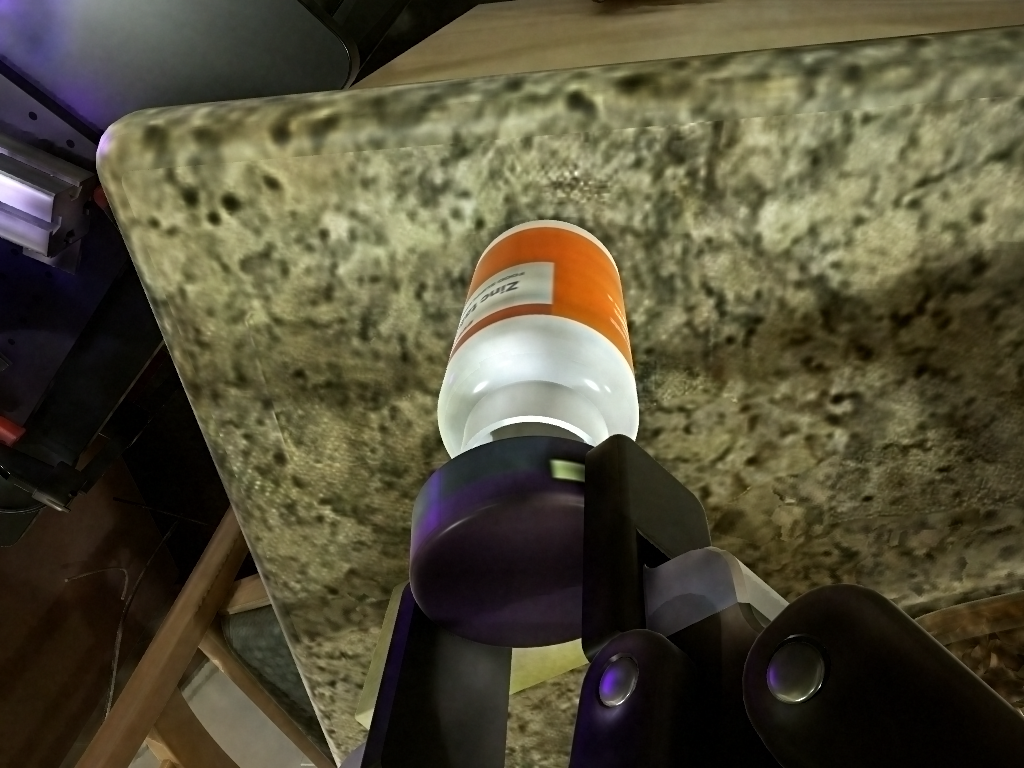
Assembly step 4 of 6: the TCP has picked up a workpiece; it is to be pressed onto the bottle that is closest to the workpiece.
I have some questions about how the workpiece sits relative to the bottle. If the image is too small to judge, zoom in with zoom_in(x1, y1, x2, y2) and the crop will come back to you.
zoom_in(350, 210, 880, 740)
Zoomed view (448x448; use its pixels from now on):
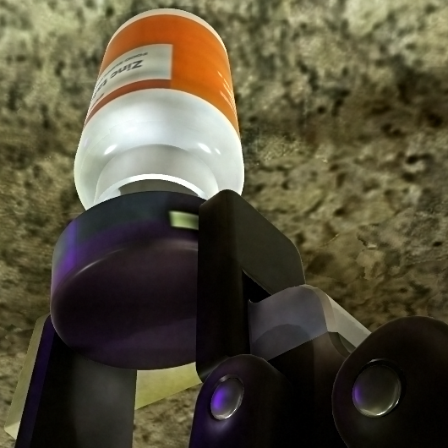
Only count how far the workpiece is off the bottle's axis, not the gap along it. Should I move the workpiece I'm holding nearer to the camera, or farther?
I should move it farther.
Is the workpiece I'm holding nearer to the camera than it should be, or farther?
It's nearer than it should be.
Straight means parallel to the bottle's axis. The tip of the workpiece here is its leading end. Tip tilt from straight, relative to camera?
6.5° toward the camera.
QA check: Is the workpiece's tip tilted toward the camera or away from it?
The tip is tilted 6.5° toward the camera.
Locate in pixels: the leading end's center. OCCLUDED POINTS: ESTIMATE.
[149, 259]
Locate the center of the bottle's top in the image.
[154, 227]
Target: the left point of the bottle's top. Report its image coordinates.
[89, 222]
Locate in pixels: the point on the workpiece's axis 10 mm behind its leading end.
[154, 300]
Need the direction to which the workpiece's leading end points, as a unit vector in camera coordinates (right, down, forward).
[-0.07, -0.63, 0.78]
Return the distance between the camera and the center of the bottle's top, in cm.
15.7 cm
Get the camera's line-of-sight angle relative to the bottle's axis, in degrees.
39.9 degrees
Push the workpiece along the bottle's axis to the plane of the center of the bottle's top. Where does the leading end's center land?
[156, 176]
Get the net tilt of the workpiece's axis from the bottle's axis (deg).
10.4 degrees
